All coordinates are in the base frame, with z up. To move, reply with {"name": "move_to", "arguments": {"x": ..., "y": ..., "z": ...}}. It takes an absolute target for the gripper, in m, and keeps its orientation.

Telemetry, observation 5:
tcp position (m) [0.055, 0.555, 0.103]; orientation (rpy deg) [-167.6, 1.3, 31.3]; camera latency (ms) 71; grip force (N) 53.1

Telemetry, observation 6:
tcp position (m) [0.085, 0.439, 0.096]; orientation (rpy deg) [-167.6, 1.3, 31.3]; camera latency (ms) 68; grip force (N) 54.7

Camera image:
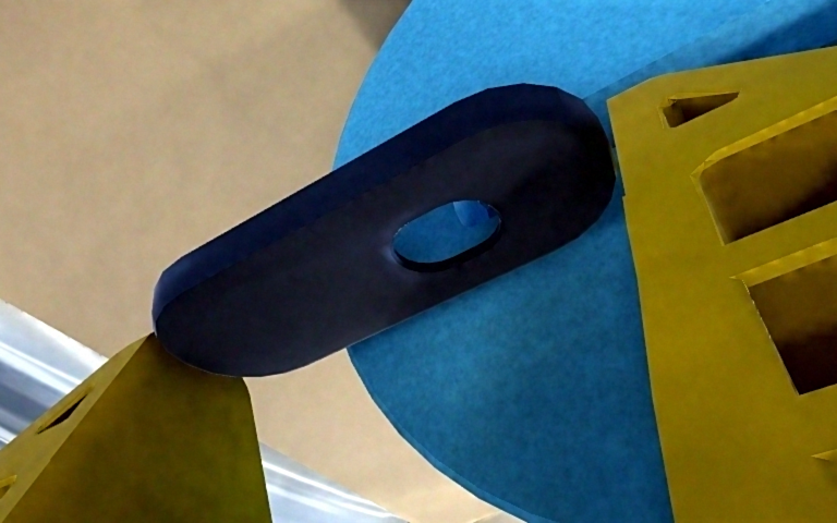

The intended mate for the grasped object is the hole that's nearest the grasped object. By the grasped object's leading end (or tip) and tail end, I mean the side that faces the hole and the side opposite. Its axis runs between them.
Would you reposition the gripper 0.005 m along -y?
{"name": "move_to", "arguments": {"x": 0.085, "y": 0.434, "z": 0.096}}

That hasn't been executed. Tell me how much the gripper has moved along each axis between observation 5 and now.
[0.030, -0.116, -0.007]
